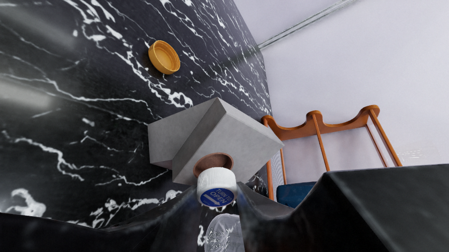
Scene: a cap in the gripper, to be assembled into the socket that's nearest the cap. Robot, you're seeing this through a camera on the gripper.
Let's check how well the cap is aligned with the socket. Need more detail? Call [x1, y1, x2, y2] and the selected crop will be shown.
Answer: [170, 130, 270, 230]
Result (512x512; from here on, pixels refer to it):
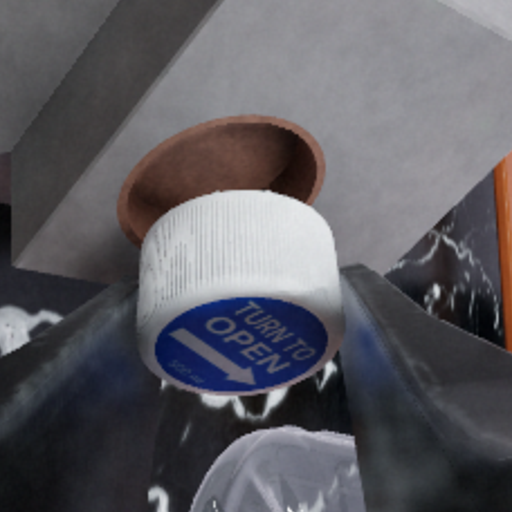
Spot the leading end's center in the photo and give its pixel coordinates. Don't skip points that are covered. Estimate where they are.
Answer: [238, 252]
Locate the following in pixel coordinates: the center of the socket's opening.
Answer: [224, 193]
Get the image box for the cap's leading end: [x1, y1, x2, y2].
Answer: [141, 188, 333, 307]
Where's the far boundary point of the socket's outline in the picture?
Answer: [240, 248]
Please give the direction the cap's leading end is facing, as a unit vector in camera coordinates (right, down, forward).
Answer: [-0.08, -0.57, 0.82]
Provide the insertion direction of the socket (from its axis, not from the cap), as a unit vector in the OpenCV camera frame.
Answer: [-0.28, -0.56, 0.78]
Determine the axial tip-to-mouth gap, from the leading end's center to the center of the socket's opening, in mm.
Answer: 6.9 mm
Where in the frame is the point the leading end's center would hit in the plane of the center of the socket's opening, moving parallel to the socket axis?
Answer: [228, 217]
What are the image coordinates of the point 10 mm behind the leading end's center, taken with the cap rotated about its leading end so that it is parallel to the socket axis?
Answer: [254, 308]
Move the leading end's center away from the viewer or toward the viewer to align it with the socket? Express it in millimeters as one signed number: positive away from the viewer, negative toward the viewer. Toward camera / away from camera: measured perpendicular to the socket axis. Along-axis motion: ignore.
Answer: -6.2
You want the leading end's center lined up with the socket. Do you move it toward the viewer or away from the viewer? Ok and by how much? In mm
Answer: Toward, 6.2 mm
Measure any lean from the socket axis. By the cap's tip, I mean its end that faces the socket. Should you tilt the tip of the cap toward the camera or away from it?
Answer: toward
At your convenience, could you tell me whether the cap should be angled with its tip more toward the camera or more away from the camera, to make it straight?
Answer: Toward
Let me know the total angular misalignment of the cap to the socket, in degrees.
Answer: 12°
